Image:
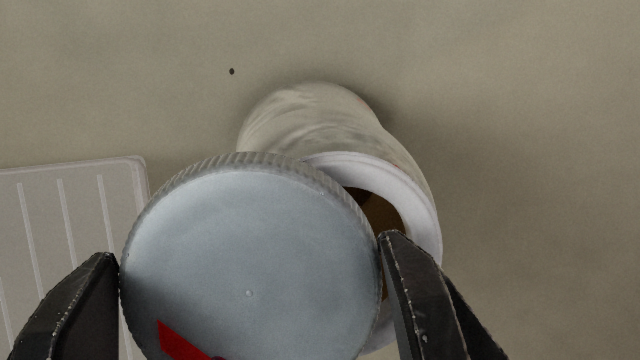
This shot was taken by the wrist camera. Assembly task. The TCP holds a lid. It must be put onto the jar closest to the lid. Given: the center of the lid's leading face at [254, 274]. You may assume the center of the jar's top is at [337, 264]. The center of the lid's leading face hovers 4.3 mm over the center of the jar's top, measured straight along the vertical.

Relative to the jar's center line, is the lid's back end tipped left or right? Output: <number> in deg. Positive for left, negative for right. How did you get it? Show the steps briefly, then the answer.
Leading end at [254, 274]
10 mm back along its center line: [249, 294]
If it were straight, that would be at [252, 294]
The difference has a component of 3.7 px left
At about 5.36 px/mm, that's 3.7 / 5.36 = 0.7 mm
Its back end leans asin(0.7 / 10) = 4° that way, so its leading end points right
Final answer: 4

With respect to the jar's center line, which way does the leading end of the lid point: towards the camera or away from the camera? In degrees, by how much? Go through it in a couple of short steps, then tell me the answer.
Leading end at [254, 274]
10 mm back along its center line: [249, 294]
If it were straight, that would be at [252, 294]
The difference has a component of 0.0 px towards the camera
At about 4.99 px/mm, that's 0.0 / 4.99 = 0.0 mm
Its back end leans asin(0.0 / 10) = 0° that way
Final answer: 0°

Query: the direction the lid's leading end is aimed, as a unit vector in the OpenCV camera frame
[0.01, -0.25, 0.97]

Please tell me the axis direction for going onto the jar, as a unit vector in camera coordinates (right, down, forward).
[-0.06, -0.24, 0.97]

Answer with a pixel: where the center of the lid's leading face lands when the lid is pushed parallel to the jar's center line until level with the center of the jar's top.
[254, 267]

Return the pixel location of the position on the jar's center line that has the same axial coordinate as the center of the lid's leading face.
[339, 272]
